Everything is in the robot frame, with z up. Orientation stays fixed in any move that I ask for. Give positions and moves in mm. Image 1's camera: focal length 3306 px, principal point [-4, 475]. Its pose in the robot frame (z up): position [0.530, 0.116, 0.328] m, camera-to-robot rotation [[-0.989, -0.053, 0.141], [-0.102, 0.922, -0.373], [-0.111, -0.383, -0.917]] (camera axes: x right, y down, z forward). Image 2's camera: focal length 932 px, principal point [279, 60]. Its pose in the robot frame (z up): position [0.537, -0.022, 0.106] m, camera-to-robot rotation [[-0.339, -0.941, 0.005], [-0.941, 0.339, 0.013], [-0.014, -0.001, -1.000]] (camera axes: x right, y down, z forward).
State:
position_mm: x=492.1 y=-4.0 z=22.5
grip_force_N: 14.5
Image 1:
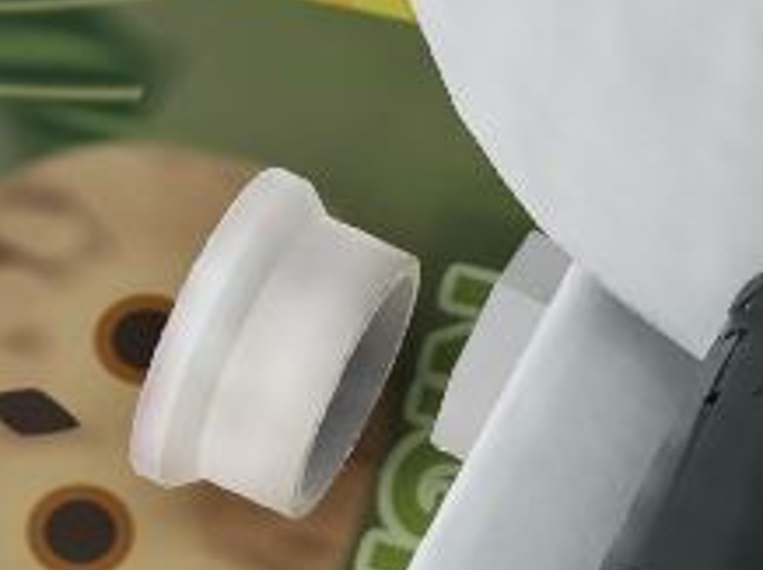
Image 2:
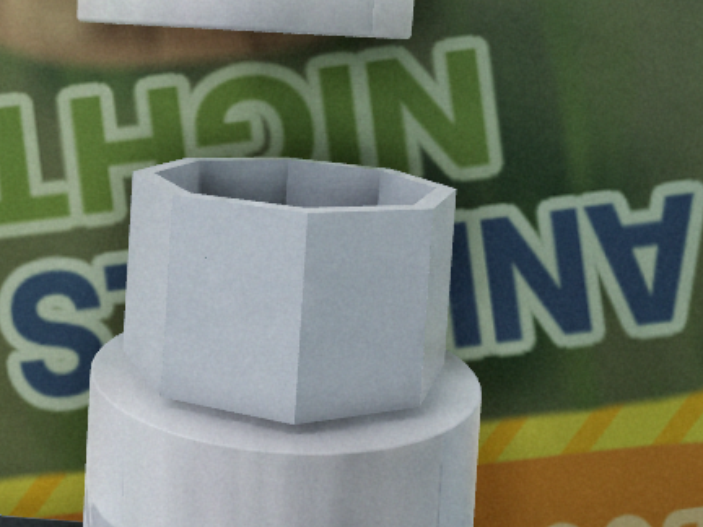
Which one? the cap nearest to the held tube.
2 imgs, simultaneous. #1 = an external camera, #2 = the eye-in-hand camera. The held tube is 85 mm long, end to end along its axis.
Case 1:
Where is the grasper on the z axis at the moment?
22.5

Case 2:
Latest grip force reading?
14.5 N

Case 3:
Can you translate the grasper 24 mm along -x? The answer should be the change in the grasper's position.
x=-24.0 y=0.0 z=0.0
